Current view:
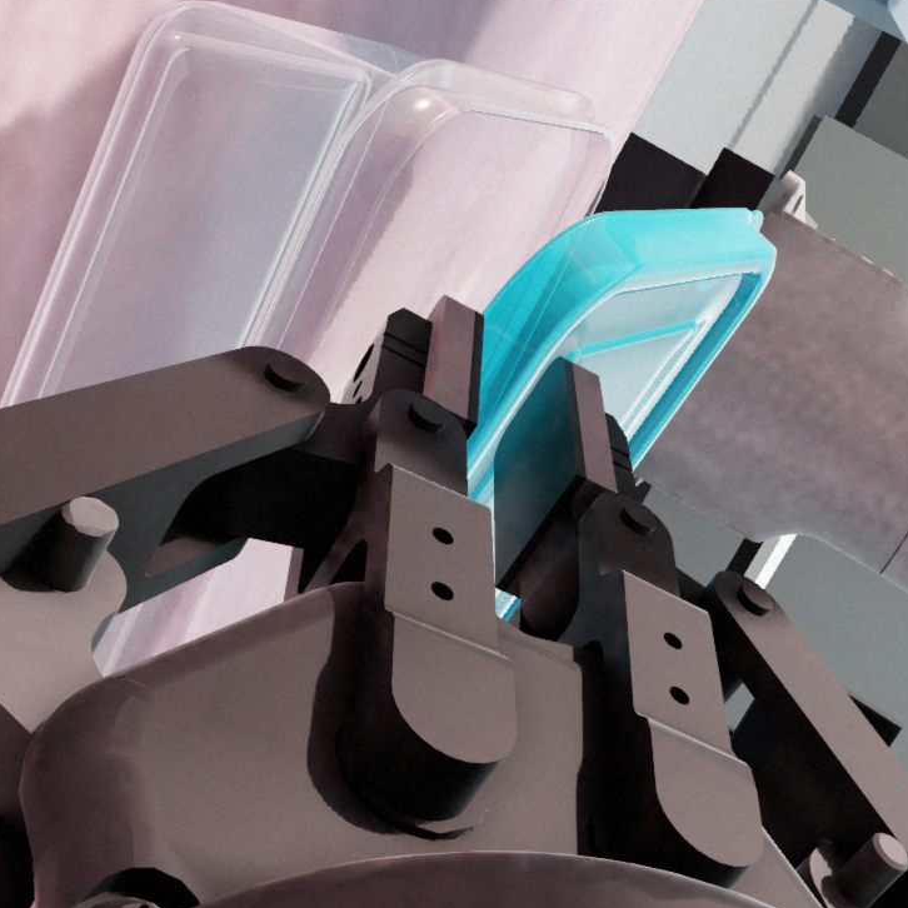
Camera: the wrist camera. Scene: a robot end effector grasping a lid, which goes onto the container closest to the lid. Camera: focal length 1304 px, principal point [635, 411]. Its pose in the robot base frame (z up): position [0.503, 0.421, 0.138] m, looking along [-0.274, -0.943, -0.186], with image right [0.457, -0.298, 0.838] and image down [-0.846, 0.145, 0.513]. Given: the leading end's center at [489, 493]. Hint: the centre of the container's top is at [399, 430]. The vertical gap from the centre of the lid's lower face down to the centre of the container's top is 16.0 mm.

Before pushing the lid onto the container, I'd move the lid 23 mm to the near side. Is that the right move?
Not yet. Tilt the lid's tail end 9° toward the top of the picture, pivoting on its leading end. Twist it 4° clockwise, as seen from its tail end. Then make that move, and slide it straight on.

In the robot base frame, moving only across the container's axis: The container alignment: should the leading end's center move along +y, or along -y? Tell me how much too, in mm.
+y, 21 mm

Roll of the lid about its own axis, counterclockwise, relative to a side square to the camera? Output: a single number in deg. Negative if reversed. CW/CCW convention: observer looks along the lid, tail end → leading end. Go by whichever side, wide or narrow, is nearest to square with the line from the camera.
30

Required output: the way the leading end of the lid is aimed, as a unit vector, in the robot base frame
[0.14, -0.09, -0.99]

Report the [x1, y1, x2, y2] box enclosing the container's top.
[101, 88, 635, 808]

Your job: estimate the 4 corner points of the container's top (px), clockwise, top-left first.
[426, 88], [635, 129], [382, 630], [101, 808]

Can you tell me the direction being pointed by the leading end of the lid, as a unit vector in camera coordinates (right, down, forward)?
[-0.74, -0.64, 0.23]

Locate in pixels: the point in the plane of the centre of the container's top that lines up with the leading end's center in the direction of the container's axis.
[426, 453]
